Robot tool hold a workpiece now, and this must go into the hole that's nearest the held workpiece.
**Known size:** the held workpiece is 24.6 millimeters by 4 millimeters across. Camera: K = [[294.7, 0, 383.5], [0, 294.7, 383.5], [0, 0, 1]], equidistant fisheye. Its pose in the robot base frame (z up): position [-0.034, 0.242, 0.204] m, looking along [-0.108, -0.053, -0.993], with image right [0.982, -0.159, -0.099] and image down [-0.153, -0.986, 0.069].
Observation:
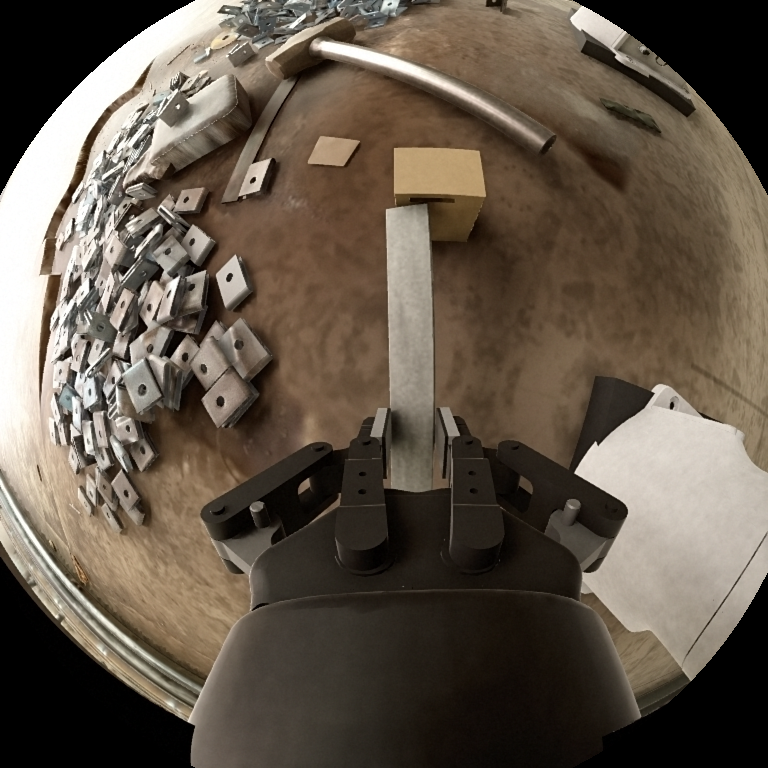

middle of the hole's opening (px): (432, 200)
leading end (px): (407, 207)
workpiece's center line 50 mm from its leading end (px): (410, 290)
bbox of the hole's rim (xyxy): [409, 197, 456, 203]
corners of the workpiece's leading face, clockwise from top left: (385, 208), (427, 202), (429, 205), (387, 211)
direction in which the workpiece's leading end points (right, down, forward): [-0.02, -0.99, -0.12]
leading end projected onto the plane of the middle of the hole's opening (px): (407, 204)
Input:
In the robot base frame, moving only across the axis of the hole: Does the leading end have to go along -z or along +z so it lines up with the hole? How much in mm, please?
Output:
+z, 5.6 mm
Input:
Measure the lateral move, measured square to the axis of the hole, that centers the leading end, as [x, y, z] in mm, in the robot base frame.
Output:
[13.9, -2.4, 5.6]
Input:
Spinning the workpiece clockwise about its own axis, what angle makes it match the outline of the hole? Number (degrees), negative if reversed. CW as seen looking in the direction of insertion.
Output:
15
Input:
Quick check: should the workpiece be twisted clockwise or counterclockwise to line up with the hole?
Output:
clockwise
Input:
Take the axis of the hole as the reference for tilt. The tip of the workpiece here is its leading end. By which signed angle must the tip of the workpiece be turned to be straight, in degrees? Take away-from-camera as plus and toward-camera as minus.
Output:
+3°
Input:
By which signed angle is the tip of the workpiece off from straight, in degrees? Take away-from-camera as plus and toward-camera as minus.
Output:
-3°
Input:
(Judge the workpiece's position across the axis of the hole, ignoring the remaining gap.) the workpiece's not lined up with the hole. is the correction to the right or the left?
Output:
to the right
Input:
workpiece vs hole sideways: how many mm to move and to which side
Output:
14.2 mm, right
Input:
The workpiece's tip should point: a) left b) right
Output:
b
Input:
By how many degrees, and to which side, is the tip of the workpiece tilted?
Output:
2° to the left
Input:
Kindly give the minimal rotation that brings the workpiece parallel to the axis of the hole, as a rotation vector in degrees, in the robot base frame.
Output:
[-3, 1, -2]
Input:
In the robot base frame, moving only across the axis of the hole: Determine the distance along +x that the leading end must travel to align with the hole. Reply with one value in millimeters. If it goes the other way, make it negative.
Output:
13.9
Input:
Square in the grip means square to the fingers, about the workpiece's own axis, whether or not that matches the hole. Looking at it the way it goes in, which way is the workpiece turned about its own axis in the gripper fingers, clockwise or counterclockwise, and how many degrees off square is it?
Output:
16° counterclockwise
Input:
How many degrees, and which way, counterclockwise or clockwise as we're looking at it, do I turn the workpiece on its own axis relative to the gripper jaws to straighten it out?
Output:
16 degrees clockwise
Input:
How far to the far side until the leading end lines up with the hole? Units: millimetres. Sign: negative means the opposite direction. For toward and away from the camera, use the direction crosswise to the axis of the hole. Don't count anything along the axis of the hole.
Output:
-5.3
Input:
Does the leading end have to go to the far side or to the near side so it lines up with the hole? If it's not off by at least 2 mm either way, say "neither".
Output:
near side
